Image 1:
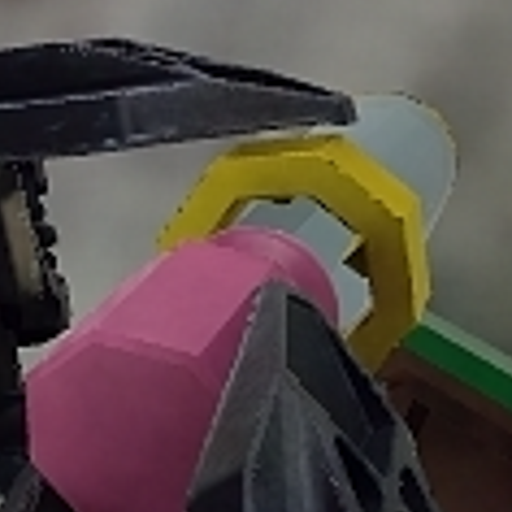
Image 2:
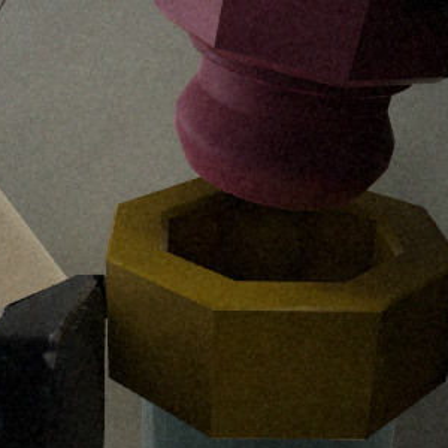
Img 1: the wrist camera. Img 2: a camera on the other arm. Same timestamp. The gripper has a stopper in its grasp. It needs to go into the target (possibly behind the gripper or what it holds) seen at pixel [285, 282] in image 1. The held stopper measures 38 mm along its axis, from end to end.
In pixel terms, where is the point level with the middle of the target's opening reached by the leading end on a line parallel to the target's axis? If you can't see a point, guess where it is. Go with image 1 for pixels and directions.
[283, 277]
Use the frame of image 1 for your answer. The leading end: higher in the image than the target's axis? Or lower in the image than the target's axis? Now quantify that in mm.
Higher, 0.7 mm
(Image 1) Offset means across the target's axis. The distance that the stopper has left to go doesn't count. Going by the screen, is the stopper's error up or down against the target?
The error is up on the screen.
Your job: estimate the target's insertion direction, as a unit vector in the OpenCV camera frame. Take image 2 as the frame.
[-0.01, 0.92, 0.40]
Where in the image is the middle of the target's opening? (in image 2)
[277, 230]
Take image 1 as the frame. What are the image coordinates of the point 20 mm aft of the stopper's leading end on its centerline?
[208, 369]
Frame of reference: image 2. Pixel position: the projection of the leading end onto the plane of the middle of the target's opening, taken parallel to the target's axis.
[270, 230]
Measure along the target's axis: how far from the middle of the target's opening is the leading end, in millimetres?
7.1 mm
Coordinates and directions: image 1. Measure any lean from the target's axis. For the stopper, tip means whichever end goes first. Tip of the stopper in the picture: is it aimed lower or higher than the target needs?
higher
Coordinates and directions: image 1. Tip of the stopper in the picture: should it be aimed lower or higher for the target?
lower
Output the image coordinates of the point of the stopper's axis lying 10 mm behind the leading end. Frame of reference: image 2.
[296, 74]
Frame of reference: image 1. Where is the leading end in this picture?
[269, 292]
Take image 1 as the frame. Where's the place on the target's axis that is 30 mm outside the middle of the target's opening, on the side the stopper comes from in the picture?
[218, 360]
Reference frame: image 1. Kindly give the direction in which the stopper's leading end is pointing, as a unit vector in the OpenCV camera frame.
[0.29, -0.46, 0.84]
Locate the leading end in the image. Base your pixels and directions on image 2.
[274, 166]
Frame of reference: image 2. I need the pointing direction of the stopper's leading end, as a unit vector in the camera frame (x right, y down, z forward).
[-0.15, 0.85, 0.50]
